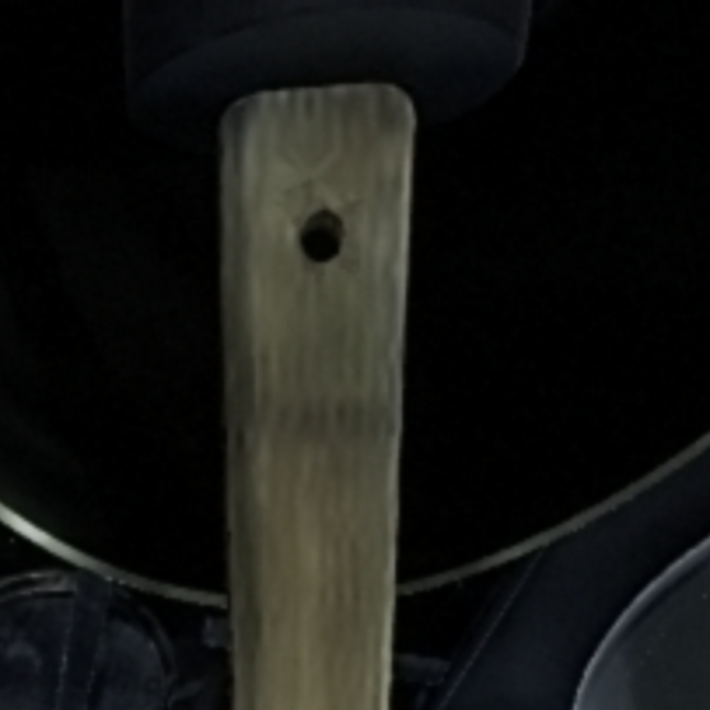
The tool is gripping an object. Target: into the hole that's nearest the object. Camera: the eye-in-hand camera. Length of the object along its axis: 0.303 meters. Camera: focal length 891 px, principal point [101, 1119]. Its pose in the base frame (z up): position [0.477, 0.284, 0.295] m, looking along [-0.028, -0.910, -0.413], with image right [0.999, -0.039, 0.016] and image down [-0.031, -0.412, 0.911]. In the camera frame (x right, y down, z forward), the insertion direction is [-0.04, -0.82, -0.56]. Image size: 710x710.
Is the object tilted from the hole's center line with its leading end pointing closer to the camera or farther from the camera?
farther

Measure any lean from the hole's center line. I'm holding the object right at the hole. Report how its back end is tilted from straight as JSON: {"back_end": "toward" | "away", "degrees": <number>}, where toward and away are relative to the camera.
{"back_end": "toward", "degrees": 22}

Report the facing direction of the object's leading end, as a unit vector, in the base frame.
[-0.02, 0.60, -0.80]

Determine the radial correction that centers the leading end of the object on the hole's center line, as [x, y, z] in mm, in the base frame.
[2.2, -6.2, -10.2]

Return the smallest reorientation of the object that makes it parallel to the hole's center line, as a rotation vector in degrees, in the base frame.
[22, -1, -1]

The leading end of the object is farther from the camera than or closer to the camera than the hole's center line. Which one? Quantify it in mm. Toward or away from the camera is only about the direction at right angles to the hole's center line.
12.1 mm closer

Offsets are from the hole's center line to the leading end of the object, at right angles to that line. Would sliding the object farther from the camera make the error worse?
No

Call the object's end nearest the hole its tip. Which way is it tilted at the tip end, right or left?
left

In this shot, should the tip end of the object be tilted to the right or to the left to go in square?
It should be tilted to the right.
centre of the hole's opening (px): [316, 95]
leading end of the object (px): [314, 99]
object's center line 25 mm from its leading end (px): [315, 300]
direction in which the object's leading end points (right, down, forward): [-0.06, -0.98, -0.21]
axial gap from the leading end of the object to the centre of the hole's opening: 3.4 mm
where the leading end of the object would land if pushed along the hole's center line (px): [316, 65]
